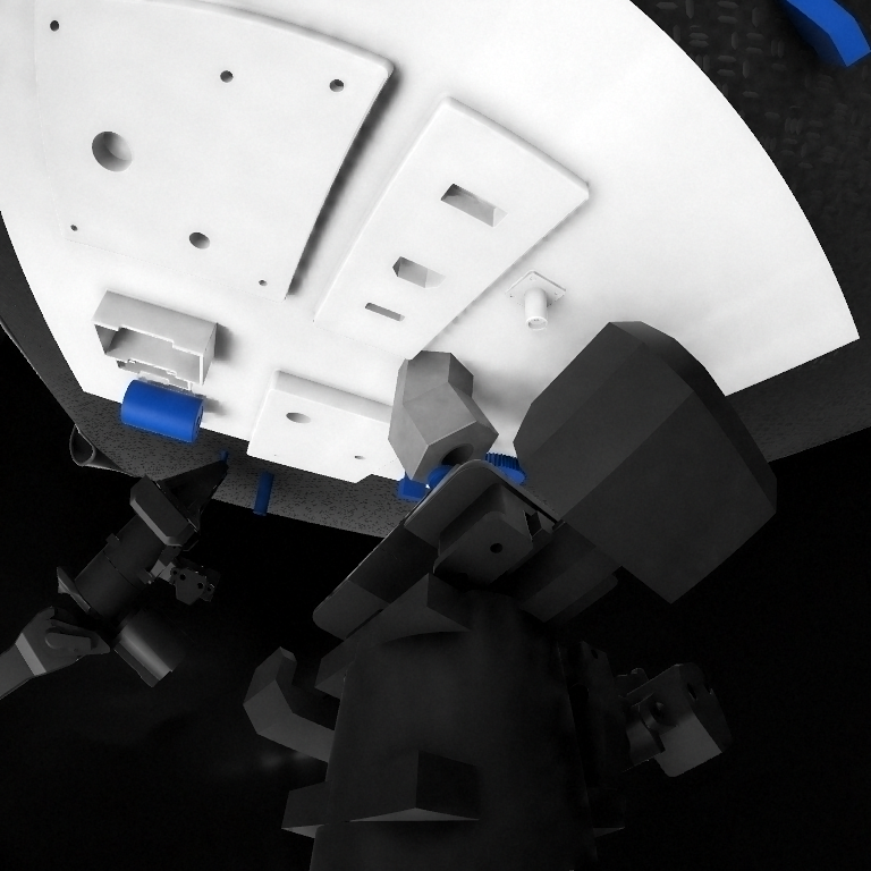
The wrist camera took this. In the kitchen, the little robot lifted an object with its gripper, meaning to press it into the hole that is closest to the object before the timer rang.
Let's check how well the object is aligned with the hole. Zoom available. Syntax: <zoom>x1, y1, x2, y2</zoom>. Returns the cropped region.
<zoom>370, 380, 490, 500</zoom>
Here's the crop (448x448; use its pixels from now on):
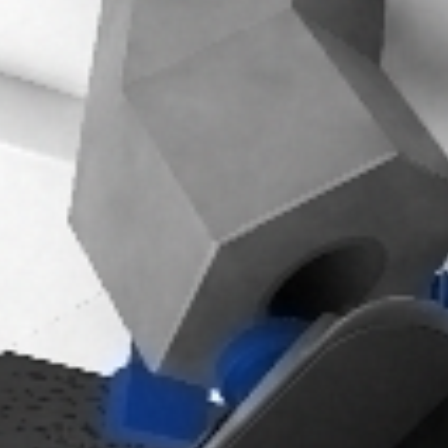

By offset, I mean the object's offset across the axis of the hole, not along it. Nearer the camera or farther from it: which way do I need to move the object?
Farther from it.

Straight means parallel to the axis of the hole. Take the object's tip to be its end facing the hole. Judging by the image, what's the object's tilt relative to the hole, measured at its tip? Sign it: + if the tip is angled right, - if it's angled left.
7°

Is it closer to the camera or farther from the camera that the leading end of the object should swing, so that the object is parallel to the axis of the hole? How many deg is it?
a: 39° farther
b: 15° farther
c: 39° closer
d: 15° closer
d

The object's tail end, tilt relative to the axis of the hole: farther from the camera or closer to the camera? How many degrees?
15° closer

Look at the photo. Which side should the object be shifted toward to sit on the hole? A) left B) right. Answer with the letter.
B

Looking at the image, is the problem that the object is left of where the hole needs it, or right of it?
It's left of it.

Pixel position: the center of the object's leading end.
(272, 360)

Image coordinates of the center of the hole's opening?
(321, 288)

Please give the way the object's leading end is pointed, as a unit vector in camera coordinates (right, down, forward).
[-0.27, -0.63, 0.73]

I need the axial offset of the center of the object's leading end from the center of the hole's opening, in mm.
7

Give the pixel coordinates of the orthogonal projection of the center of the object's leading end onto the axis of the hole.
(349, 331)

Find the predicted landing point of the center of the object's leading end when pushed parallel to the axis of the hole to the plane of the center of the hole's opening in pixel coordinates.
(244, 316)
